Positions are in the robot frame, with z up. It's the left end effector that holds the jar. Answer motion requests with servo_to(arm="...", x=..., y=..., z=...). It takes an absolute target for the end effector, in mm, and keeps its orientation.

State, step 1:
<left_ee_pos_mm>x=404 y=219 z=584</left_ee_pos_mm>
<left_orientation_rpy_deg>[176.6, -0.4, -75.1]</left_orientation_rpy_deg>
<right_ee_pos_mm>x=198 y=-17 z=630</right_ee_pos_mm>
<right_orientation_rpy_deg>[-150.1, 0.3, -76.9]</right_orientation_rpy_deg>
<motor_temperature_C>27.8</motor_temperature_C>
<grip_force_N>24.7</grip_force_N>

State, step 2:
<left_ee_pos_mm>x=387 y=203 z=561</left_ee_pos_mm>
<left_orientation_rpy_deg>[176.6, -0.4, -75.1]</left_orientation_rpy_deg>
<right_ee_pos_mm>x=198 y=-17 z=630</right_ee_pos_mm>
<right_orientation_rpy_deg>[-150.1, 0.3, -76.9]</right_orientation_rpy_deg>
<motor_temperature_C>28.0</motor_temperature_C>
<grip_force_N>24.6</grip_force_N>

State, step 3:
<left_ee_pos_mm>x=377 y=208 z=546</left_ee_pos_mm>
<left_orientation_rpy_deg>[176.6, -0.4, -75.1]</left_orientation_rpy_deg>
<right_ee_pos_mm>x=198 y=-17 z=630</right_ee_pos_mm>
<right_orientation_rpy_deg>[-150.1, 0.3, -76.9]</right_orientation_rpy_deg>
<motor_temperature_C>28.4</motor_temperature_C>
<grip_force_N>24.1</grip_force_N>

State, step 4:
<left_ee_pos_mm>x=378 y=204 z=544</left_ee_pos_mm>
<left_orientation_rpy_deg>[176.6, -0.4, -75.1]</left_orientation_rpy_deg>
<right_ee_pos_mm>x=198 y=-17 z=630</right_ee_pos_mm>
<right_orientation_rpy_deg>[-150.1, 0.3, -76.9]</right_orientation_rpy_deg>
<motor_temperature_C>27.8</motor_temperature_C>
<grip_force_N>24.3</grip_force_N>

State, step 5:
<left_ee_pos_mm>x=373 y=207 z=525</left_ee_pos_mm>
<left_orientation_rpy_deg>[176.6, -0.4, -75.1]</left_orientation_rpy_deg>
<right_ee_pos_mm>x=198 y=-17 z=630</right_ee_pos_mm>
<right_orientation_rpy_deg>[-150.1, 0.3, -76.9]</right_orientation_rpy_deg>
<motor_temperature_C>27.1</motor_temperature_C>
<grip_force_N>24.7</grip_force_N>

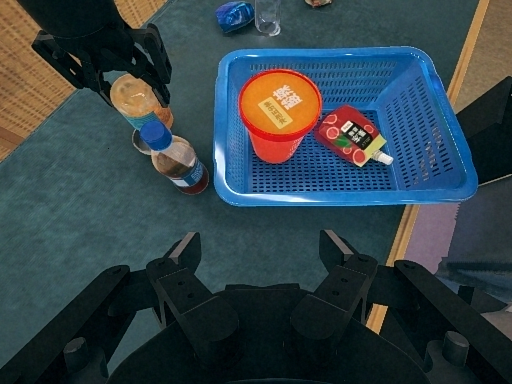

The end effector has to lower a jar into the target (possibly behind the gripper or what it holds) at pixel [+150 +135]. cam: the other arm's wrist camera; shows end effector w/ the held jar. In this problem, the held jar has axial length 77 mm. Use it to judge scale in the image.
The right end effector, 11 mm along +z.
servo_to(arm="right", x=198, y=-17, z=641)
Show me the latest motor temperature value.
27.1 C
